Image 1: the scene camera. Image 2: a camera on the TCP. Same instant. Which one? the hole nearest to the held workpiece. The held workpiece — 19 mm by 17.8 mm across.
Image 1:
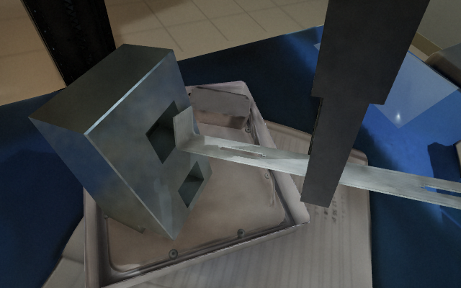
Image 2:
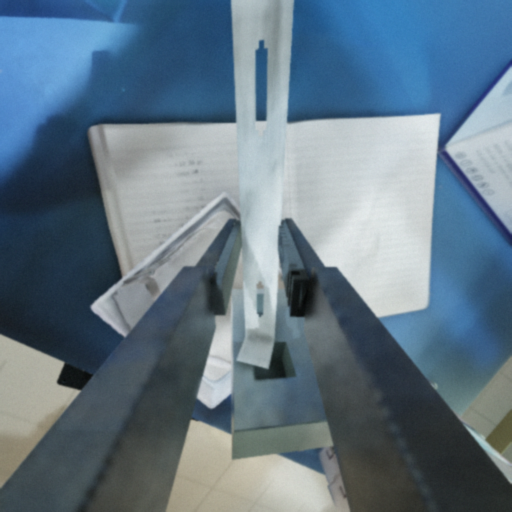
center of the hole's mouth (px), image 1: (168, 132)
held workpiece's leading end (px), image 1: (183, 126)
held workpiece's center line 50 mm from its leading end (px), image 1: (276, 143)
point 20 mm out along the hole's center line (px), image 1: (202, 141)
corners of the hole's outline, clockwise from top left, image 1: (174, 100), (186, 131), (162, 164), (145, 133)
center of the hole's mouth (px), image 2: (271, 358)
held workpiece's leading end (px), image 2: (256, 351)
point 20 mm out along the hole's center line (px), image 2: (276, 336)
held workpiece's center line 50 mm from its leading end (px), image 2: (255, 283)
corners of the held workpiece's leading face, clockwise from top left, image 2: (246, 335), (274, 342), (268, 368), (236, 360)
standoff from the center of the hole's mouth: 2.6 mm
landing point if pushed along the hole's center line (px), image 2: (255, 353)
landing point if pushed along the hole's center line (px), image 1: (179, 125)
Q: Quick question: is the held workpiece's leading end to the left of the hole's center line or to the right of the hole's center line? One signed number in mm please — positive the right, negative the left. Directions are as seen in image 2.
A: -10.0
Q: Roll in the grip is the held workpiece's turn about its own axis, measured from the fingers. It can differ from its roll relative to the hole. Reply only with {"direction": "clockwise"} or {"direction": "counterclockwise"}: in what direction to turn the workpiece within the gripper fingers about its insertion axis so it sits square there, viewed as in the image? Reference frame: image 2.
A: {"direction": "counterclockwise"}
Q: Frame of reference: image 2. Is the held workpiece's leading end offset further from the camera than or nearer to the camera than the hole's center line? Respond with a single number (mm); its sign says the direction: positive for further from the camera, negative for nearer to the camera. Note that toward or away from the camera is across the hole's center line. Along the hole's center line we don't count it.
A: 1.2
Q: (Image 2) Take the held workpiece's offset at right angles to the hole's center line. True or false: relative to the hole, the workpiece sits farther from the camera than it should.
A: True
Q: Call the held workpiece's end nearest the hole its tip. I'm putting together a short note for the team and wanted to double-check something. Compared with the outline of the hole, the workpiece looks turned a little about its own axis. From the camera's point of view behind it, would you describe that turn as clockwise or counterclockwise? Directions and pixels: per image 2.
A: Clockwise
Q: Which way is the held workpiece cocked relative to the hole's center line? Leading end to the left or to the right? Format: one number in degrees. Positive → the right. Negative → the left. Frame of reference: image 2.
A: 5
